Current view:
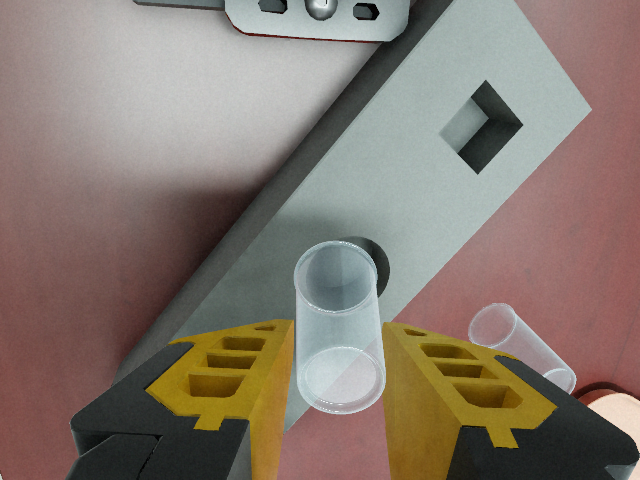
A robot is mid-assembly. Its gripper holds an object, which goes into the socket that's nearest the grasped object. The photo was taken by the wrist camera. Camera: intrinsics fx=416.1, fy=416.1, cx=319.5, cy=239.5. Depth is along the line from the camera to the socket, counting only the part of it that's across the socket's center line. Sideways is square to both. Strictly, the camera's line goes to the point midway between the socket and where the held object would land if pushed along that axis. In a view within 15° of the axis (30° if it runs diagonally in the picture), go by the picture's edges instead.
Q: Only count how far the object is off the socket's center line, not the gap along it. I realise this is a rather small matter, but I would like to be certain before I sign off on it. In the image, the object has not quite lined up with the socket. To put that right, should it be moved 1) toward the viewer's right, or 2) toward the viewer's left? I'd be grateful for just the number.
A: 1
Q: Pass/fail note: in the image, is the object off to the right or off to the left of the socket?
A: Off to the left
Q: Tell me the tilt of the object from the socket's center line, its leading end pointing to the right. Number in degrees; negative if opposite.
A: 11
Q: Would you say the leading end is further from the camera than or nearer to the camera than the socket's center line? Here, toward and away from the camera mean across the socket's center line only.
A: nearer
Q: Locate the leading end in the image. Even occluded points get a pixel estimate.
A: (335, 277)
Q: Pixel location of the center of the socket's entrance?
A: (348, 276)
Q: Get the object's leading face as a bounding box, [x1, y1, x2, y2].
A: [293, 240, 377, 312]
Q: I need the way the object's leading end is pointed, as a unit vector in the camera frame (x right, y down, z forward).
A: [0.01, -0.41, 0.91]
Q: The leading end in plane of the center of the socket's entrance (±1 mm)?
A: no
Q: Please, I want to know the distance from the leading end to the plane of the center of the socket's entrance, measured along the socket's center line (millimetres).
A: 8.8 mm
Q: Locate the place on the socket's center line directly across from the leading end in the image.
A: (354, 286)
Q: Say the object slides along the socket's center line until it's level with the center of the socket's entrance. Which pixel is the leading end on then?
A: (330, 267)
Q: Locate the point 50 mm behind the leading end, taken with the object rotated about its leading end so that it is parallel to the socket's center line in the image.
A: (377, 361)
